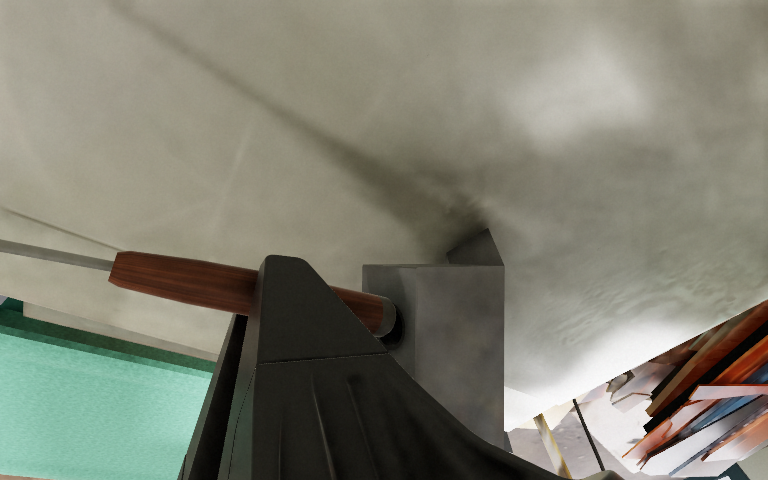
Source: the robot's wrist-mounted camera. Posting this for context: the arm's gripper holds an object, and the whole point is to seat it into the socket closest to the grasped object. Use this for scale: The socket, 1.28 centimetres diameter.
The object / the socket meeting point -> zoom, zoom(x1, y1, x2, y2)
zoom(350, 270, 450, 370)
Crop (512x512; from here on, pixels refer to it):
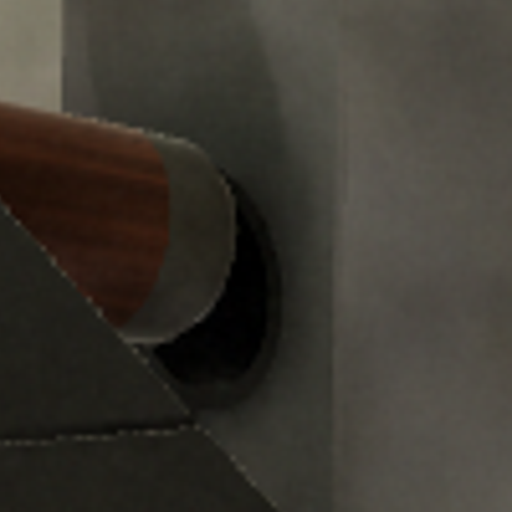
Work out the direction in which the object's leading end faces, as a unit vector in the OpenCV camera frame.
[0.78, 0.26, 0.56]
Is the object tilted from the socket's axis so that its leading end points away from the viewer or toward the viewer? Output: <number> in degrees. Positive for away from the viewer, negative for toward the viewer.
-1
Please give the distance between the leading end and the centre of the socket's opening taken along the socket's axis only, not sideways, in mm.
4
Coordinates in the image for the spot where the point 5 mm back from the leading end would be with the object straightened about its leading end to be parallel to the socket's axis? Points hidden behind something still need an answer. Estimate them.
[122, 253]
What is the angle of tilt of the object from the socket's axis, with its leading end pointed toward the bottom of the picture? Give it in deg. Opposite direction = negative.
14
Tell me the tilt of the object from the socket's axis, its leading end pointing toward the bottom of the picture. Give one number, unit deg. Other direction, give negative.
14
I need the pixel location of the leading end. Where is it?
[187, 245]
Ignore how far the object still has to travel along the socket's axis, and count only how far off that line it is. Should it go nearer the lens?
No
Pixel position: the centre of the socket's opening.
[197, 285]
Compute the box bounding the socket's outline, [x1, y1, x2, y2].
[132, 181, 267, 390]
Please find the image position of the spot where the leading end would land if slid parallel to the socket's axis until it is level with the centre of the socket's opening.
[239, 238]
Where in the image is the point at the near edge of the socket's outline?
[266, 276]
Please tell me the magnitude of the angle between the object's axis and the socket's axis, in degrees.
14
